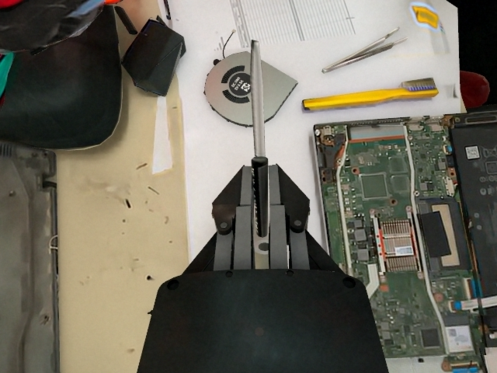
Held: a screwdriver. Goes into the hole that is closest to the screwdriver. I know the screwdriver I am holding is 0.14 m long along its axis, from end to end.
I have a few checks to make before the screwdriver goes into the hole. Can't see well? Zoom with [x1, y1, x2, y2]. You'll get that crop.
[210, 180, 310, 280]
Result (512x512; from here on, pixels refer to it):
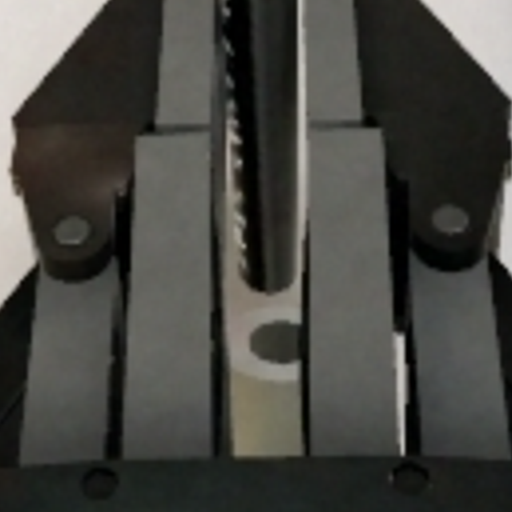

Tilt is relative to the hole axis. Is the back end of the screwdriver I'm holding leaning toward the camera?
Yes.

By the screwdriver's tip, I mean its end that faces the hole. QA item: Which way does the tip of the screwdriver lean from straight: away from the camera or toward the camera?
The tip leans 18° away from the camera.
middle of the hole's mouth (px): [281, 342]
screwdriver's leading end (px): [267, 267]
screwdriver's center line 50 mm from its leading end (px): [257, 20]
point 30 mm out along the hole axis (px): [275, 173]
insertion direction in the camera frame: [0.05, 0.92, 0.39]
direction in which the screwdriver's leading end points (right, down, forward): [0.06, 0.75, 0.66]
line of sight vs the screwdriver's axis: 40°
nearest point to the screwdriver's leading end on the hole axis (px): [278, 265]
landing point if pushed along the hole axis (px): [270, 344]
